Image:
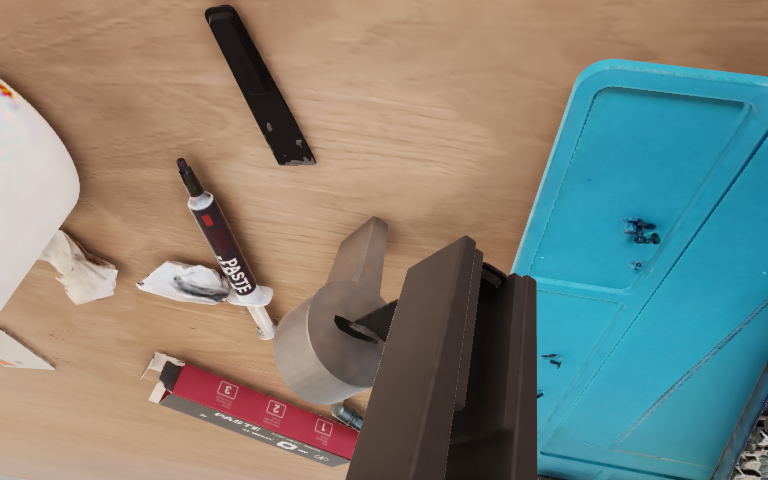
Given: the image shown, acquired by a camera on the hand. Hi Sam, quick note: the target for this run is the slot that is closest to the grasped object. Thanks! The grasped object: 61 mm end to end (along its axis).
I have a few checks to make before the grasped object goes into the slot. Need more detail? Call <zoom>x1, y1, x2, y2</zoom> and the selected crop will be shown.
<zoom>310, 290, 410, 390</zoom>
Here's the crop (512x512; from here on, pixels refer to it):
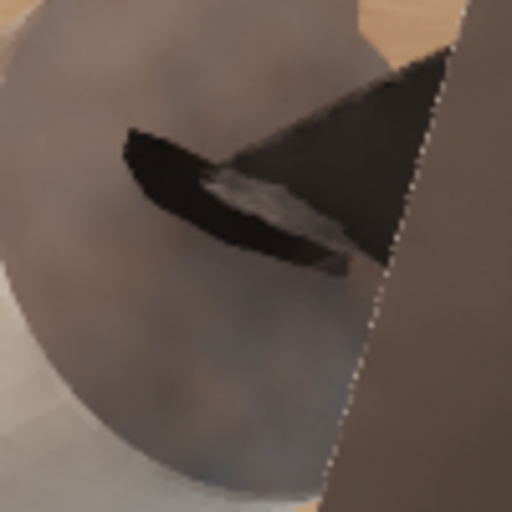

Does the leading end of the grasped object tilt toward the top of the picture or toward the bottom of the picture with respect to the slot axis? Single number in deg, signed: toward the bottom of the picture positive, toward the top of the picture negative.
-2

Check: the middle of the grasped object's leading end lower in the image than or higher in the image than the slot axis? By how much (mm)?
2 mm lower

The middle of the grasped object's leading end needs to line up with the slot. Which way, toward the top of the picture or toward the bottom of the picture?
Up

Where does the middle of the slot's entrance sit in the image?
(238,211)

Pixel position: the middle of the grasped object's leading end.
(287,227)

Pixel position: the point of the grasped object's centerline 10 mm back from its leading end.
(374,187)

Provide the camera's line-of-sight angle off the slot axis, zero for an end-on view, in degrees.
38

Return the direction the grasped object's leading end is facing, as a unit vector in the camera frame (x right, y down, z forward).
[-0.56, 0.38, 0.74]

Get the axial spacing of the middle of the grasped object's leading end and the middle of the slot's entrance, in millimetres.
4

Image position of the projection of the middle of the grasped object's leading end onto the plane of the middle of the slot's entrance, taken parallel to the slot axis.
(257,244)
